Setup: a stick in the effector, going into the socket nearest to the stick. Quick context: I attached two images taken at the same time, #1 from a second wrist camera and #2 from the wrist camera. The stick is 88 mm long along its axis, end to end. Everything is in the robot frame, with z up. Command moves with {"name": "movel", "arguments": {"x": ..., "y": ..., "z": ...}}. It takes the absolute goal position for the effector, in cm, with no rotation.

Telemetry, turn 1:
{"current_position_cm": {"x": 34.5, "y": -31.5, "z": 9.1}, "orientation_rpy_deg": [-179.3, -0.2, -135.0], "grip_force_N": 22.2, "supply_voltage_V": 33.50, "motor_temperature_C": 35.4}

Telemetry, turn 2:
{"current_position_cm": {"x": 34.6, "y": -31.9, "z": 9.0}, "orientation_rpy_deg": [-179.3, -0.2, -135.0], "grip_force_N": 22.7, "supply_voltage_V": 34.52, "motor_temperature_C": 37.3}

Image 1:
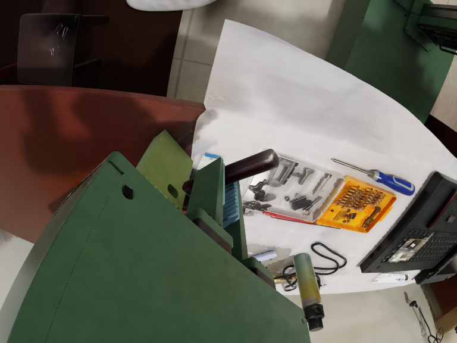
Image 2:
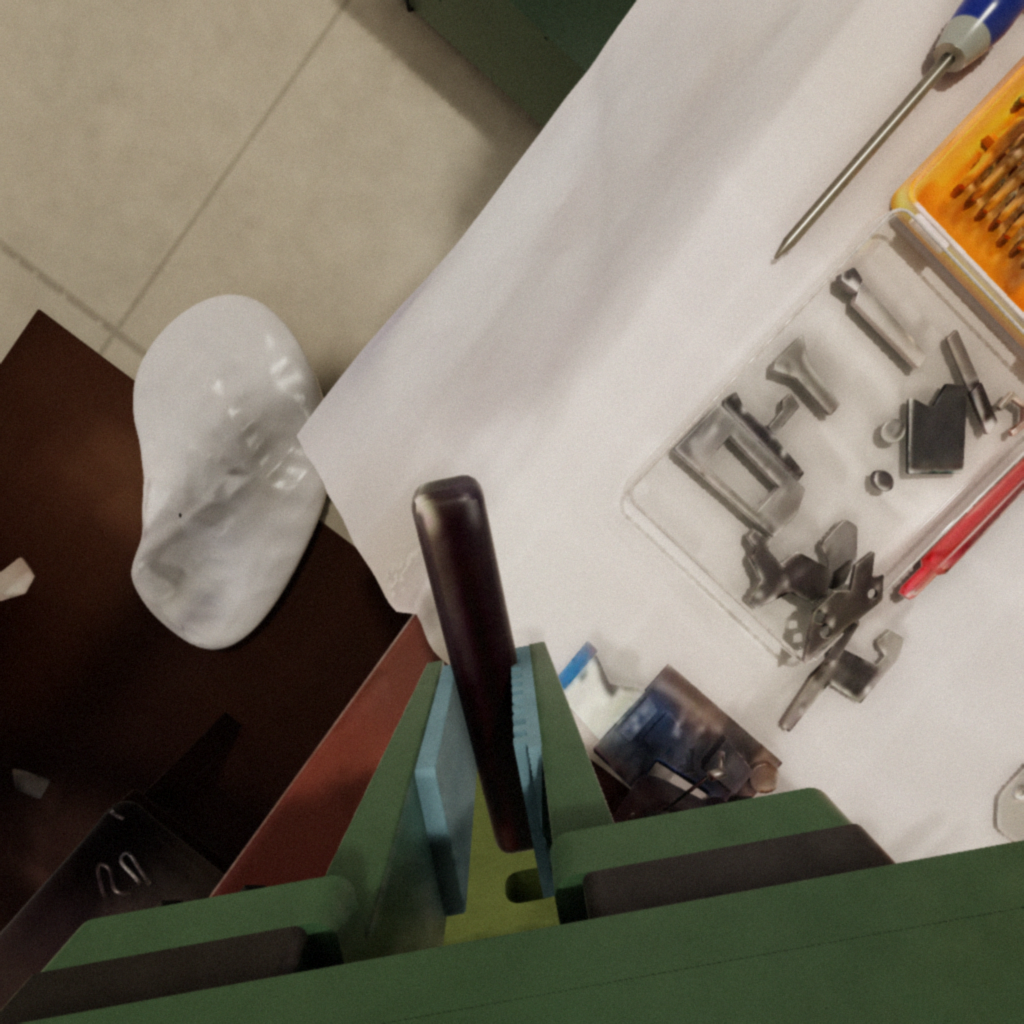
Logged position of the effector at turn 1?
{"x": 34.5, "y": -31.5, "z": 9.1}

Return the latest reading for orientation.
[-179.3, -0.2, -135.0]

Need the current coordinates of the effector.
{"x": 34.6, "y": -31.9, "z": 9.0}

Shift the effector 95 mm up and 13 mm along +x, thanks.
{"name": "movel", "arguments": {"x": 35.9, "y": -31.9, "z": 18.5}}
